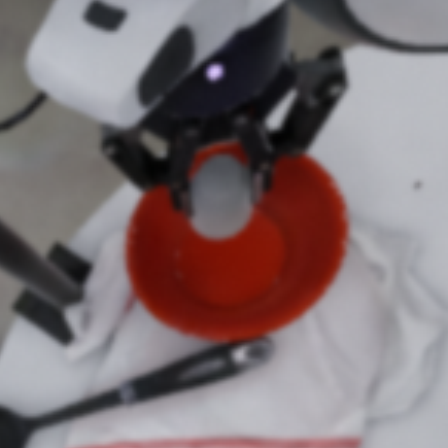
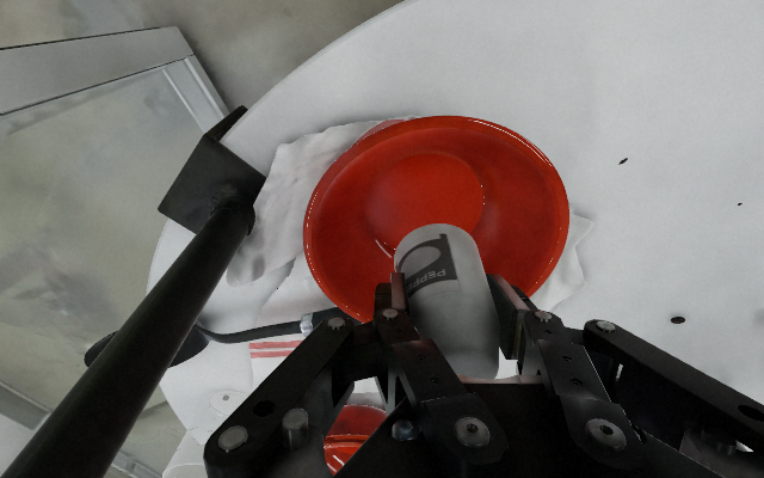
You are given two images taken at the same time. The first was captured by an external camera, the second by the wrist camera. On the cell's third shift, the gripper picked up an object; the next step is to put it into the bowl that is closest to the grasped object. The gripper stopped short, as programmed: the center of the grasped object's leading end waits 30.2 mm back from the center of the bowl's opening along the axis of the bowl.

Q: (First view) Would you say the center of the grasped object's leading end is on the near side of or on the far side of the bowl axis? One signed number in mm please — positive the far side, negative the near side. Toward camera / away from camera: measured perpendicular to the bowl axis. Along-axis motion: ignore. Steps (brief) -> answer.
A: The first view: leading end at [220, 210], bowl at [228, 240]
The second view: leading end at [435, 259], bowl at [433, 249]
Let g be the gap along the axis, d the offset away from the first view's camera, and s the offset to the right in the first view
s ≈ -4.9 mm
In the first view it looks 22.8 mm out along the axis: 0.27 g + 0.96 d + 0.02 s = 22.8
In the second view it looks 5.1 mm out along the axis: 0.6 g - 0.76 d + 0.24 s = 5.1
Solving: g = 30.0 mm, d = 15.4 mm
Answer: 15.4
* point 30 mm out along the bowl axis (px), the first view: [228, 229]
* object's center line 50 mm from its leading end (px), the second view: [451, 331]
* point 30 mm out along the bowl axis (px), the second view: [440, 281]
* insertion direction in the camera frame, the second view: [0.00, -0.56, 0.83]
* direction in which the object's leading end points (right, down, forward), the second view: [0.00, -0.55, 0.84]
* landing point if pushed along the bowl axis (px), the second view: [429, 228]
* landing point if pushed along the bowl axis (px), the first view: [221, 222]
